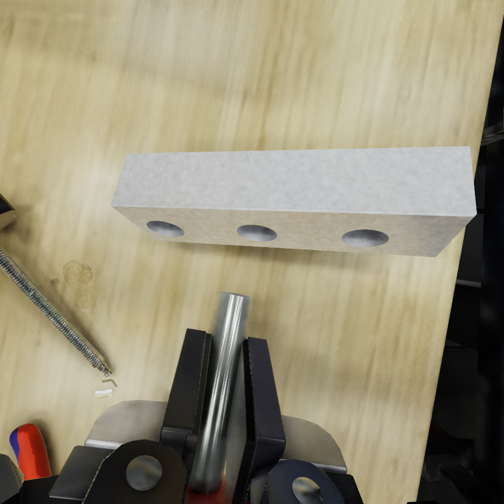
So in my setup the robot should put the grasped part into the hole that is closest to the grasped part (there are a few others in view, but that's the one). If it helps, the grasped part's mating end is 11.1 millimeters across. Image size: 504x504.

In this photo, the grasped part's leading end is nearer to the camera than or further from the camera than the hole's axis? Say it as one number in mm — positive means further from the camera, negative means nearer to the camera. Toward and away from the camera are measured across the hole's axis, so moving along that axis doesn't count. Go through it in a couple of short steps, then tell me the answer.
Leading end at [233, 294], hole at [256, 233]
Gap along the axis ≈ 24.5 mm
Pushed straight in, it lands at [246, 219]
Its miss has a component of 12.4 px nearer to the camera
Scale that way ≈ 1.2 px/mm
Offset = 12.4 / 1.2 = 10.3 mm
Final answer: -10.3

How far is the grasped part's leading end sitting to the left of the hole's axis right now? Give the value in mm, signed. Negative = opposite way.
4.2

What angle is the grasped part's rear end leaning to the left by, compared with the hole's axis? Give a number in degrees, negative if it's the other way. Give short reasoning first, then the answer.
Leading end at [233, 294]
50 mm back along its center line: [199, 487]
If it were straight, that would be at [199, 497]
The difference has a component of 2.0 px to the left
At about 4.02 px/mm, that's 2.0 / 4.02 = 0.5 mm
Its rear end leans asin(0.5 / 50) = 1° that way, so its leading end points to the right
Final answer: 1

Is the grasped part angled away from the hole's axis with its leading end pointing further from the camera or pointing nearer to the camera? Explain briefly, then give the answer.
If it were straight, the grasped part would be seen about 79° from end-on
It's seen about 85° from end-on
Its rear end leans 85 - 79 = 6° further from the camera, so its leading end points nearer to the camera
Final answer: Nearer

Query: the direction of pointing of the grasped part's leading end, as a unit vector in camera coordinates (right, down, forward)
[0.16, -0.96, 0.22]
